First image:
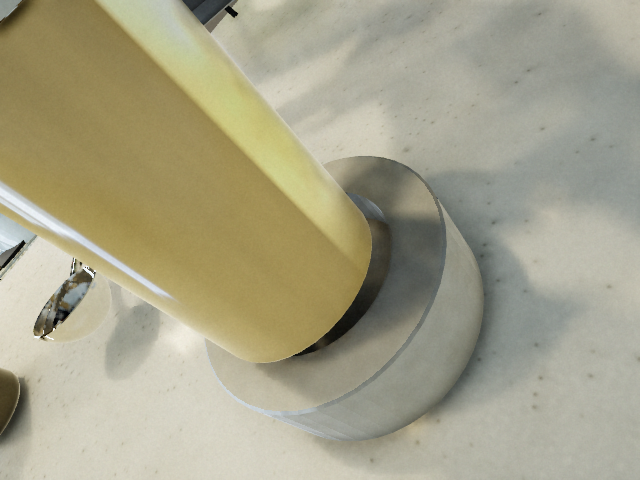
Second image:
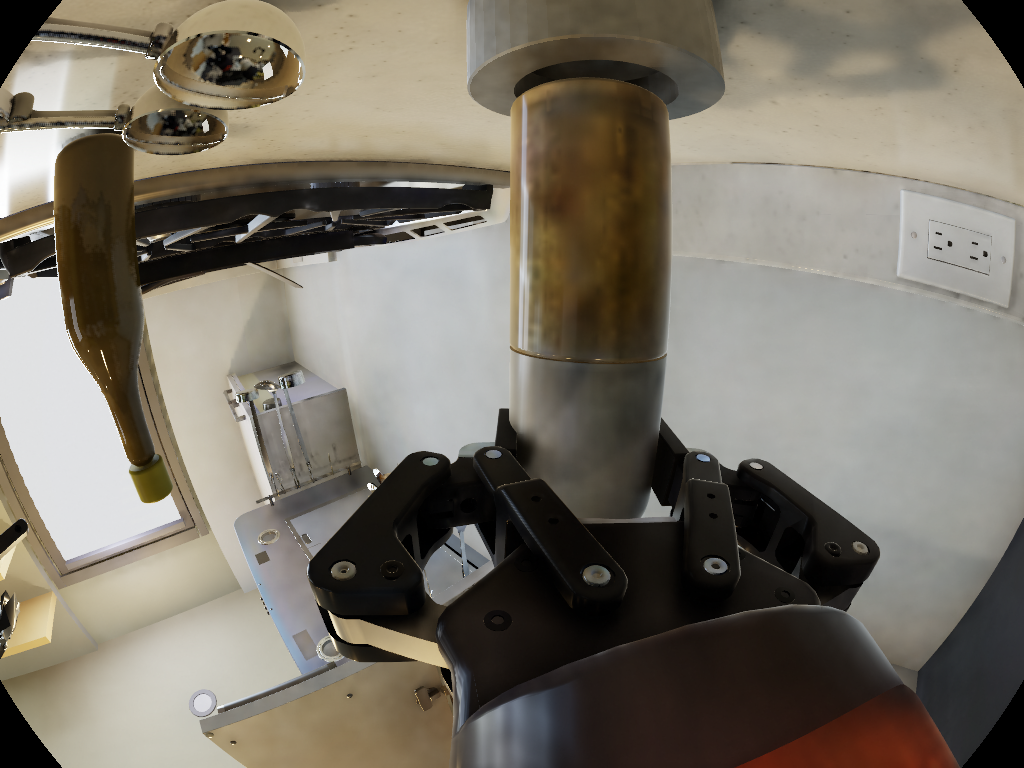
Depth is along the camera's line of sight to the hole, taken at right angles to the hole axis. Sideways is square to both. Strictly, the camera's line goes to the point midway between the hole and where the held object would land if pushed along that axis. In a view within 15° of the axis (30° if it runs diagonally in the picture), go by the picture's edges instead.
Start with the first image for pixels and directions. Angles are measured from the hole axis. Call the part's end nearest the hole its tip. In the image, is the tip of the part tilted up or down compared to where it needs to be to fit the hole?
down

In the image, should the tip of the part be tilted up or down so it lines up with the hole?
up

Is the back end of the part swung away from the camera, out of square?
Yes

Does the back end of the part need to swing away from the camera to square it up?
No

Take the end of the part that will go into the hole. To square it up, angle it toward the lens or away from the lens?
Away from the lens

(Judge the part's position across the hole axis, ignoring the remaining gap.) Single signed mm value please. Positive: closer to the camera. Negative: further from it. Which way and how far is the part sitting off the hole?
2.9

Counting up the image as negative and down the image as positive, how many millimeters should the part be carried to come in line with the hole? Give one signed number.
-5.1 mm

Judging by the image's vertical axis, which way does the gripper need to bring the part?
Up

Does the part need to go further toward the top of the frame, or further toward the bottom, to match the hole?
Further toward the top
